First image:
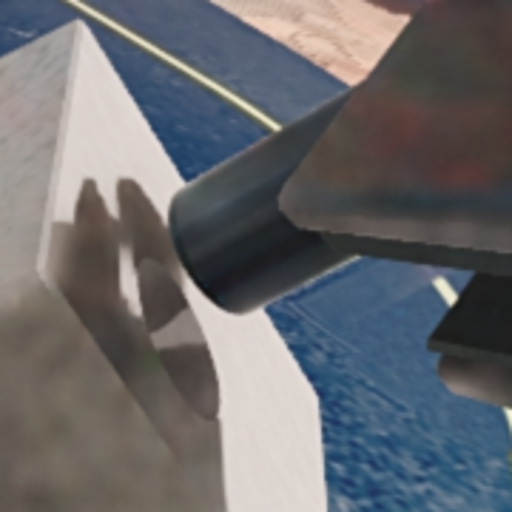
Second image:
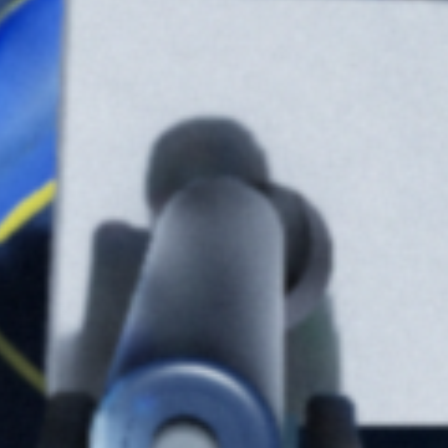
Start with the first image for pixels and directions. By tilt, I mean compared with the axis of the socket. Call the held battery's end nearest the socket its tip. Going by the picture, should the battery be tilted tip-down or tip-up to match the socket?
tip-up
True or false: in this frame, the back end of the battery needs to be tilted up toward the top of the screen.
False
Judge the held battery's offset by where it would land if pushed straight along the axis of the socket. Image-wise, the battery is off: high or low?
High
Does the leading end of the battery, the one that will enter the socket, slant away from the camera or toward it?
away
